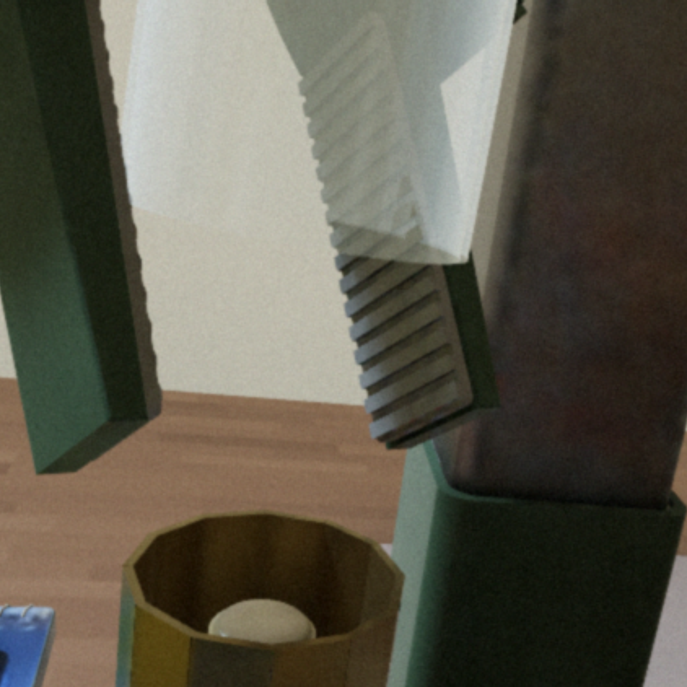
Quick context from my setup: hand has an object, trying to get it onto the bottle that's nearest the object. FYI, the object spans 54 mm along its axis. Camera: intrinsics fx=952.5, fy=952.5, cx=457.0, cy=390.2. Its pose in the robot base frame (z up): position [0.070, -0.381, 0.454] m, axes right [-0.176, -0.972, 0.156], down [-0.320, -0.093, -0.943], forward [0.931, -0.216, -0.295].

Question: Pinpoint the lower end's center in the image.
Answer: [296, 227]

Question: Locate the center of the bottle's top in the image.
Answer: [268, 570]

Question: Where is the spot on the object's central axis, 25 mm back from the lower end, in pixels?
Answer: [327, 36]

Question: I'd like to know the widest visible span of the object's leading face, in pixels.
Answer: 360 px

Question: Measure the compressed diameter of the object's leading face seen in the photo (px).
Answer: 33 px

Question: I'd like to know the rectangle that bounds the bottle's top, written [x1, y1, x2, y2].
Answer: [123, 509, 402, 649]

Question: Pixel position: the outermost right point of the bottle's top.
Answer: [404, 579]

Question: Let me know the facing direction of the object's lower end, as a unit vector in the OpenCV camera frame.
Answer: [-0.20, 0.95, 0.22]

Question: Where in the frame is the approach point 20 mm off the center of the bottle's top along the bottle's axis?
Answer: [282, 445]

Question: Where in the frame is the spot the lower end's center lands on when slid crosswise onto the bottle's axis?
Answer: [306, 233]

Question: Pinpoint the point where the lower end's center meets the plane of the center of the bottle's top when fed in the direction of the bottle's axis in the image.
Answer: [261, 559]

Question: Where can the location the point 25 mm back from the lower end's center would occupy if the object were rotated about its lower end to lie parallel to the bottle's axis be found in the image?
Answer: [317, 33]

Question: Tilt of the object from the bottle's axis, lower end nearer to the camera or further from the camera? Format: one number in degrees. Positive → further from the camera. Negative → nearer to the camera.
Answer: -4

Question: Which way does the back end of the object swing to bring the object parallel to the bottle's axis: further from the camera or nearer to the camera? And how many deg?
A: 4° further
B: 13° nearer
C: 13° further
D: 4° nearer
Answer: D

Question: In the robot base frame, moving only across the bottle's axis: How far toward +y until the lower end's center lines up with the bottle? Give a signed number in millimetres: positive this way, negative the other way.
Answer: -1

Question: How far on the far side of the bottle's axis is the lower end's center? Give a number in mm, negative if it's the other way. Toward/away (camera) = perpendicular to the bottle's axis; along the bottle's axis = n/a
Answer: 3

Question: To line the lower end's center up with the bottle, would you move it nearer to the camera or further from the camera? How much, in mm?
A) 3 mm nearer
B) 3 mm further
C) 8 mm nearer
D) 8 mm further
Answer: A

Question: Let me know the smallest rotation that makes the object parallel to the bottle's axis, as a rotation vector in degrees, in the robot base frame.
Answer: [-3, -4, 0]

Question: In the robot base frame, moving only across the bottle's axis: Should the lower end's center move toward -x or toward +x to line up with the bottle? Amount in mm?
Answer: -x, 3 mm

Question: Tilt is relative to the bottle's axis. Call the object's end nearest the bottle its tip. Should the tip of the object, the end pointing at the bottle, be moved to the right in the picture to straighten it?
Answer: Yes

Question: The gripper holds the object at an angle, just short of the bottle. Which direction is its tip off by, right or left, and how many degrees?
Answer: Left, 3 degrees

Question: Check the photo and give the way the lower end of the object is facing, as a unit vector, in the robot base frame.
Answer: [-0.06, 0.05, -1.00]

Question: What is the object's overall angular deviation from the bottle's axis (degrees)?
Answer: 5°
